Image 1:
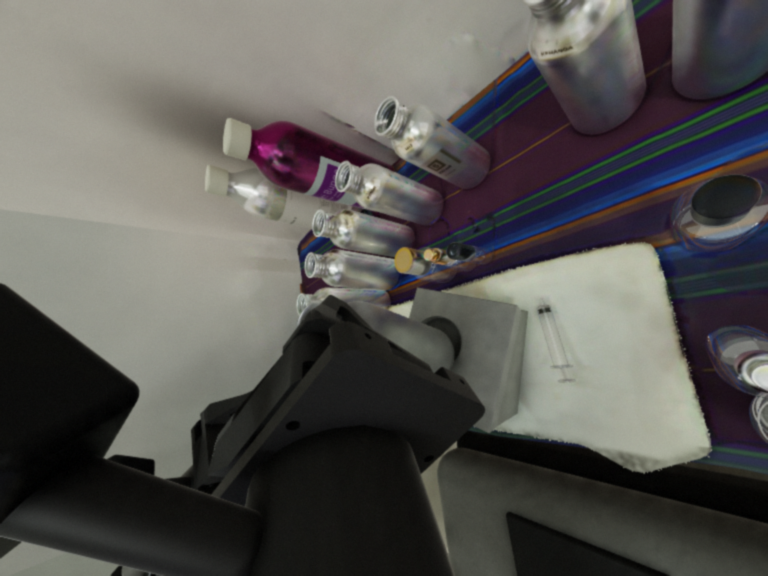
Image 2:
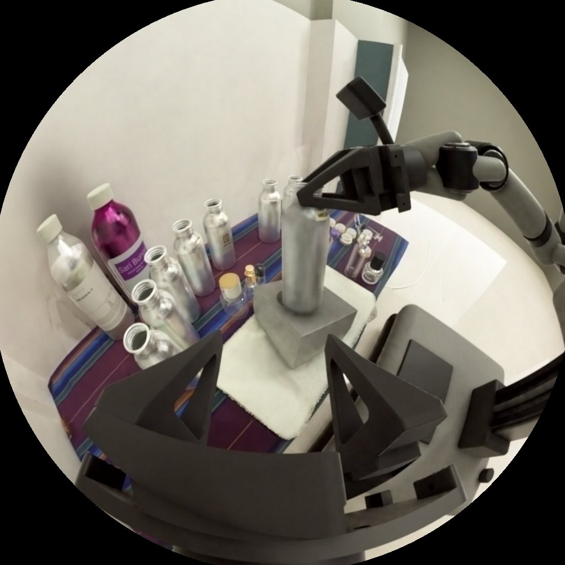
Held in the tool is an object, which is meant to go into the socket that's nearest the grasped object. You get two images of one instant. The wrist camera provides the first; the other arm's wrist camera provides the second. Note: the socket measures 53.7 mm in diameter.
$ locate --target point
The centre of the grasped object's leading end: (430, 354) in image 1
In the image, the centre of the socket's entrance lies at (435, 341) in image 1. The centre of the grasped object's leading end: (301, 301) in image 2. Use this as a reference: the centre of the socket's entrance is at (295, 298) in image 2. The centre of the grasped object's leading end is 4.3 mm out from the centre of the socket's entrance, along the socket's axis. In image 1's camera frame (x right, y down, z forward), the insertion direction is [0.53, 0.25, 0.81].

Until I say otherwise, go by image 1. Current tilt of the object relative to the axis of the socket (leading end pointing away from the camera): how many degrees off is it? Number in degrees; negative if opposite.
-7

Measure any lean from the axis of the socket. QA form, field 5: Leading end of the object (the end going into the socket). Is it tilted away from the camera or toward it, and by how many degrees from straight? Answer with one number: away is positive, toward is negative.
-7°

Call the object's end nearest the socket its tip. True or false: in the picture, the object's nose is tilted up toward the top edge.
False

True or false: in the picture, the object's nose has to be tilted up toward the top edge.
True

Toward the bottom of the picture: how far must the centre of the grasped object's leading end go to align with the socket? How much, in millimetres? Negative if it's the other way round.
-14

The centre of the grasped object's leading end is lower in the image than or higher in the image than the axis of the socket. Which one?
Lower

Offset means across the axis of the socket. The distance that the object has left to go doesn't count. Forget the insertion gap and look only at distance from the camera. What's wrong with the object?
Too far from the camera.
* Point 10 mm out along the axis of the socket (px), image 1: (432, 340)
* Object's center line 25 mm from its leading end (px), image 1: (418, 351)
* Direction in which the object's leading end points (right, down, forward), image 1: [0.62, 0.29, 0.73]
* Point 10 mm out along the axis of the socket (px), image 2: (296, 292)
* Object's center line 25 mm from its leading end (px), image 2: (302, 286)
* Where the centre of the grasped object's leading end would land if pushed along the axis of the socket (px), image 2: (301, 304)
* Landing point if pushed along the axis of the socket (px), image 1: (432, 354)

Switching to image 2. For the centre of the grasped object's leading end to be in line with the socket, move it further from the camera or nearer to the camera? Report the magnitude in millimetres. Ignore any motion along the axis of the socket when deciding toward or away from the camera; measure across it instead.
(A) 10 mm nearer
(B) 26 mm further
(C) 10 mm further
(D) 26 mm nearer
C

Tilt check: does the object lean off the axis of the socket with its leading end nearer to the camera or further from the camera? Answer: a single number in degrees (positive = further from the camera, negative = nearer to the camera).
+4
